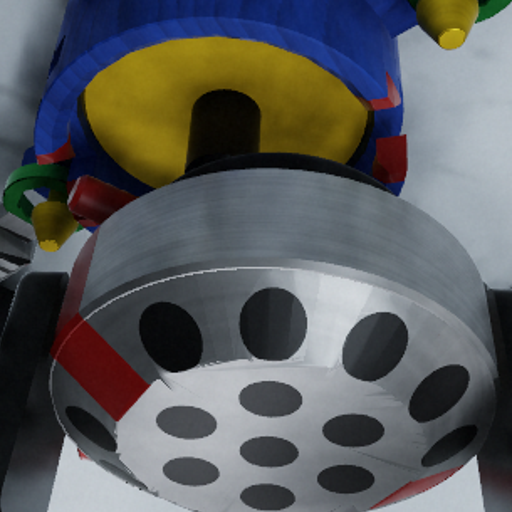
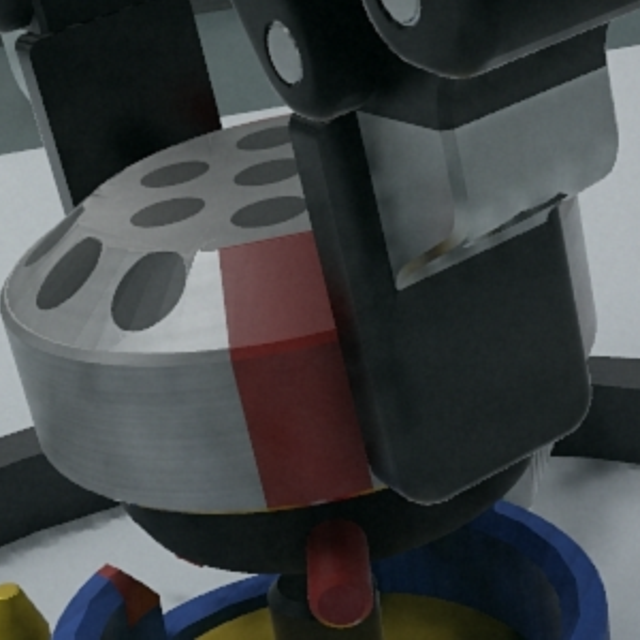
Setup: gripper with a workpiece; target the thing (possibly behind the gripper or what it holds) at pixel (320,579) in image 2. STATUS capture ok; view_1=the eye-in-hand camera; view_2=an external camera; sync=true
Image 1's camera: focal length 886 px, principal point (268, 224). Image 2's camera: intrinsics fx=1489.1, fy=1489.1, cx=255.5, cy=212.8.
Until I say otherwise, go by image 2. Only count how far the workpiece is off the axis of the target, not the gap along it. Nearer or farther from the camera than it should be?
farther
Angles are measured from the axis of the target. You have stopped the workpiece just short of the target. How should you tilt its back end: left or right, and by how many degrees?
Right, 5°
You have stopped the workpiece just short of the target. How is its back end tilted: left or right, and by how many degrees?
Left, 5°
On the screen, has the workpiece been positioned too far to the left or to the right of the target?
It has been positioned too far to the right.
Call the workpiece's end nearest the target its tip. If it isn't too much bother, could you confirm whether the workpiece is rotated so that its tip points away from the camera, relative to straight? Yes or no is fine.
Yes
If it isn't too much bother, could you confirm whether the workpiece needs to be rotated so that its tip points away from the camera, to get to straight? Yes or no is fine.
No
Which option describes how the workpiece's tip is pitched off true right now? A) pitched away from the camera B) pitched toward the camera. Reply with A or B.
A
